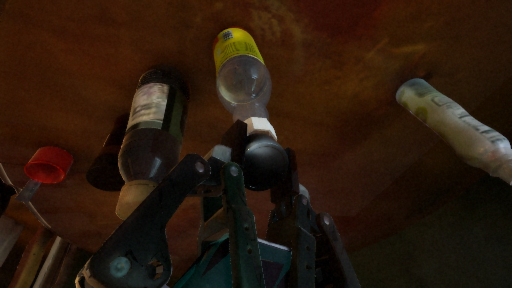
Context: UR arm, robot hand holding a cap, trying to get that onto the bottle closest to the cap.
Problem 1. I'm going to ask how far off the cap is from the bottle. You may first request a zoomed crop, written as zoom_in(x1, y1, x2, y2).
zoom_in(210, 100, 310, 200)
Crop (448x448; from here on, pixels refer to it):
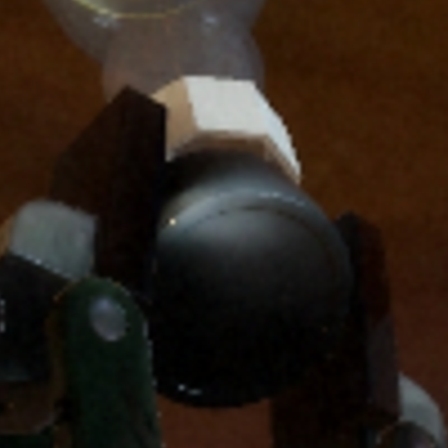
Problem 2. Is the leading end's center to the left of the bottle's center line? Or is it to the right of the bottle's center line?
Left
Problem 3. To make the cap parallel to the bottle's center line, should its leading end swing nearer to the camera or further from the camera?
Nearer
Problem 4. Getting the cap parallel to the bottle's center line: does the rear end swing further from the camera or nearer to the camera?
Further
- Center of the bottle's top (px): (212, 197)
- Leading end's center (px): (206, 251)
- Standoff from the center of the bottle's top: 11 mm
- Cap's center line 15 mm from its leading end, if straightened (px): (223, 324)
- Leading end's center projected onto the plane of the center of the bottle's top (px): (195, 205)
